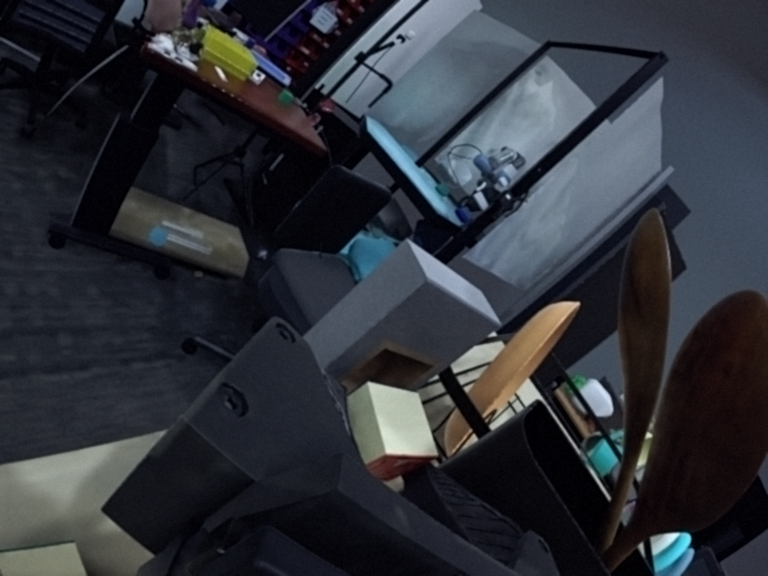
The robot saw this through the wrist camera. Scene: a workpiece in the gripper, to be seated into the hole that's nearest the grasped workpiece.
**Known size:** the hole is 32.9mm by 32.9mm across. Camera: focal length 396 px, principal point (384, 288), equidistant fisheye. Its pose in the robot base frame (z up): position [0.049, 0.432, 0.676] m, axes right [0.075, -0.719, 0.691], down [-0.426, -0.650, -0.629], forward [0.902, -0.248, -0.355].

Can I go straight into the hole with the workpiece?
No. Tilt the workpiece's back end 3.3 degrees to the right and 2.1 degrees nearer to the camera, pivoting on its leading end. Roll it 2.8 degrees clockwise, as seen from its back end. Shift the workpiece 8.7 mm to the right. Then slide it straight in.
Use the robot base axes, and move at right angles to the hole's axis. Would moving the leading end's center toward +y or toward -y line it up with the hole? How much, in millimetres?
-y, 4.7 mm
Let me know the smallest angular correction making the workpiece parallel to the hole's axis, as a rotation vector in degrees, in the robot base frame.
[-2, 3, 0]
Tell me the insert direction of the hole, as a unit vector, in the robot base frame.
[0.87, 0.50, 0.00]
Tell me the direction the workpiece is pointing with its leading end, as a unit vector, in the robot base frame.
[0.87, 0.49, 0.07]
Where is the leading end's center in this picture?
(369, 402)
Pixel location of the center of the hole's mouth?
(383, 379)
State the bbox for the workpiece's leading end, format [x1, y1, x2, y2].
[321, 379, 417, 420]
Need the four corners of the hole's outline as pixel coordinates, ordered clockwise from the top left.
(330, 391), (385, 347), (434, 366), (382, 404)
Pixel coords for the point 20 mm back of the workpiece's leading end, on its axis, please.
(381, 446)
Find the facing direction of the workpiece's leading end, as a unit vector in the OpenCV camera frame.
[-0.24, -0.73, 0.64]
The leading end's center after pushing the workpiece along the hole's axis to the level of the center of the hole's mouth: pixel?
(364, 385)
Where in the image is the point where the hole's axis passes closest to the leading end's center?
(389, 396)
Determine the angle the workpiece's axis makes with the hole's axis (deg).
3.9 degrees
